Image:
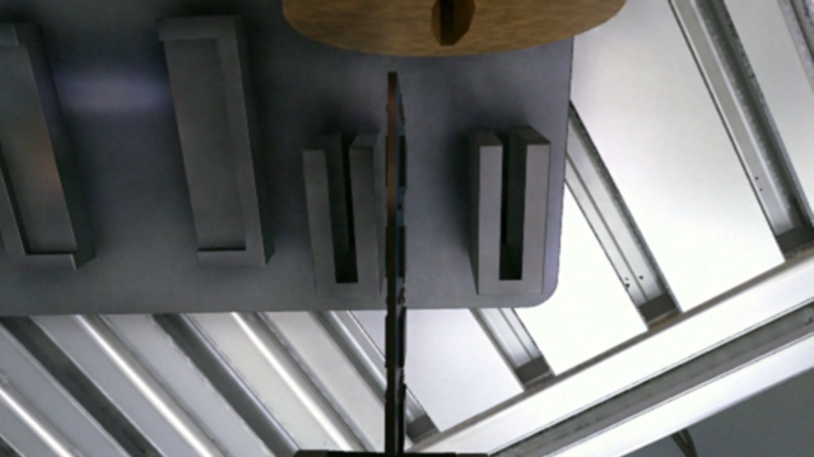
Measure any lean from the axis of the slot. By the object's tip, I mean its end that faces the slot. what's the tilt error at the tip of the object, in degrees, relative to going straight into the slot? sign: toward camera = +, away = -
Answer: -4.0°
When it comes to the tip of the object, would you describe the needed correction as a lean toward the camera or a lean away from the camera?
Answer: Toward
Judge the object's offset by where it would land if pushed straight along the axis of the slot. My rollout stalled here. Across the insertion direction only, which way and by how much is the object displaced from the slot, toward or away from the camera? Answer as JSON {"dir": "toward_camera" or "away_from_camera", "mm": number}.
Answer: {"dir": "away_from_camera", "mm": 5.5}
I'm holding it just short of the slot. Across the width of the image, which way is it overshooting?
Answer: To the left.
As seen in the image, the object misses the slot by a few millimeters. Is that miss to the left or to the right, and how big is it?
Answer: To the left, 9.2 mm
